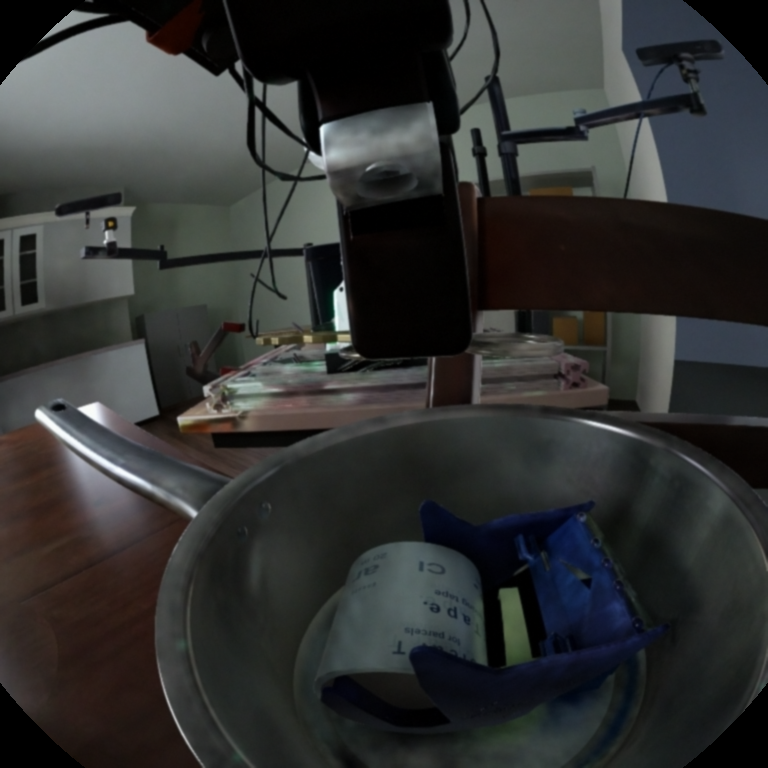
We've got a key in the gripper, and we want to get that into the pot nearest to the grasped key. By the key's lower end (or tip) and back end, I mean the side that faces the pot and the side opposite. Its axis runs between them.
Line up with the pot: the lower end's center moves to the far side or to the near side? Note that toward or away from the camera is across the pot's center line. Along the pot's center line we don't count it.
Near side
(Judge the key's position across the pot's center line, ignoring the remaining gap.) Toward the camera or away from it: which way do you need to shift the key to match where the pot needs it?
Toward
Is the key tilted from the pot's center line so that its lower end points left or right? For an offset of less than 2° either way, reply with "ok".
Left
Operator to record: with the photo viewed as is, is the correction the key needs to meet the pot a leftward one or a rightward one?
Rightward
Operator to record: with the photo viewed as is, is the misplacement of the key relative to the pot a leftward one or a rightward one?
Leftward
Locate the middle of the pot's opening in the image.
(493, 503)
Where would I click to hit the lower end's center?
(451, 352)
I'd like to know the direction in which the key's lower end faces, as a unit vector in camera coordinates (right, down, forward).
[0.04, 0.97, 0.24]
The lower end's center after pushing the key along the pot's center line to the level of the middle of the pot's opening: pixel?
(455, 499)
